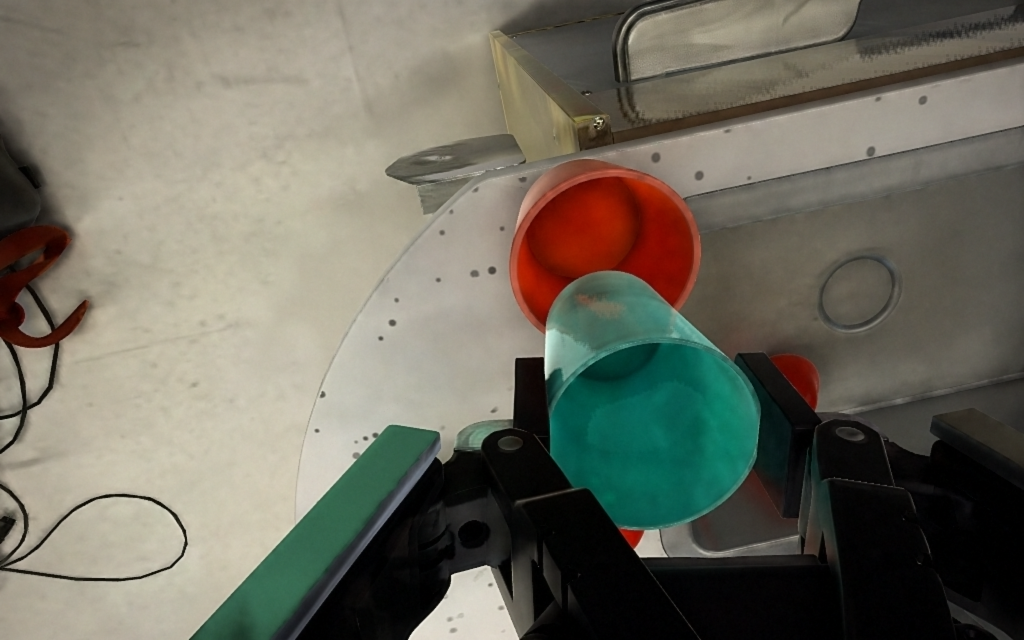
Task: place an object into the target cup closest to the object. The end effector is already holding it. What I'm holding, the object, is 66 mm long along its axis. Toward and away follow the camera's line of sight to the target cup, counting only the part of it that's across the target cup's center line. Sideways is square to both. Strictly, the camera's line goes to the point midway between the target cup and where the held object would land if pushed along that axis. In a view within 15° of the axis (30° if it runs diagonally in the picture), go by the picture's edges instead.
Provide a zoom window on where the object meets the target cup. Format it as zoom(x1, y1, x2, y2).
zoom(430, 80, 860, 510)
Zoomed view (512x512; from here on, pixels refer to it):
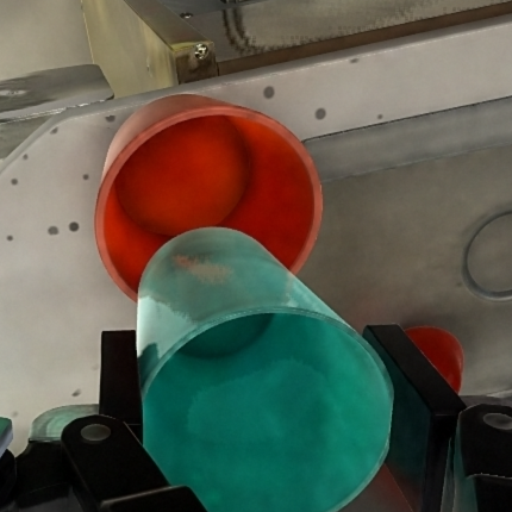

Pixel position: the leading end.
[209, 293]

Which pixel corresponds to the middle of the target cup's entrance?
[209, 220]

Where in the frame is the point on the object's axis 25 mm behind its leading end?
[225, 334]

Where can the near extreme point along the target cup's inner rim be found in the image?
[163, 129]

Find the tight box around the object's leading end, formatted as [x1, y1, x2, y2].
[137, 225, 280, 357]

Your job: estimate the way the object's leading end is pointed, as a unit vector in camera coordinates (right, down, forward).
[-0.03, -0.37, 0.93]

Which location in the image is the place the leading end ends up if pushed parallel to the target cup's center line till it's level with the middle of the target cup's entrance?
[205, 286]

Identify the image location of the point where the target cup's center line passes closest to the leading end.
[213, 227]

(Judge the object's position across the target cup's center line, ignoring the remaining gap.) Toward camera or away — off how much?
16.3 mm away from the camera.

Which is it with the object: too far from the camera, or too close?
Too far from the camera, 16.3 mm.

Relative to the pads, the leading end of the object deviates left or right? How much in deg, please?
2.2 deg left

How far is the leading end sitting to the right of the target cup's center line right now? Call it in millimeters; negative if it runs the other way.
-8.7

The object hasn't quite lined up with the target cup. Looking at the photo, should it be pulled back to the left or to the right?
It should be pulled back to the right.

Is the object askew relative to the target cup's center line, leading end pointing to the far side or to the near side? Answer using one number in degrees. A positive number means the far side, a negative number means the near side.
5.7

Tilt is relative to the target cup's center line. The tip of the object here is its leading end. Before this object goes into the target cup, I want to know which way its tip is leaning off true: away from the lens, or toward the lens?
Away from the lens

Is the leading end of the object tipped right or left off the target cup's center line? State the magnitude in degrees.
0.9 deg right

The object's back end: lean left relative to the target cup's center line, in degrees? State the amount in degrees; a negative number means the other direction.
0.9
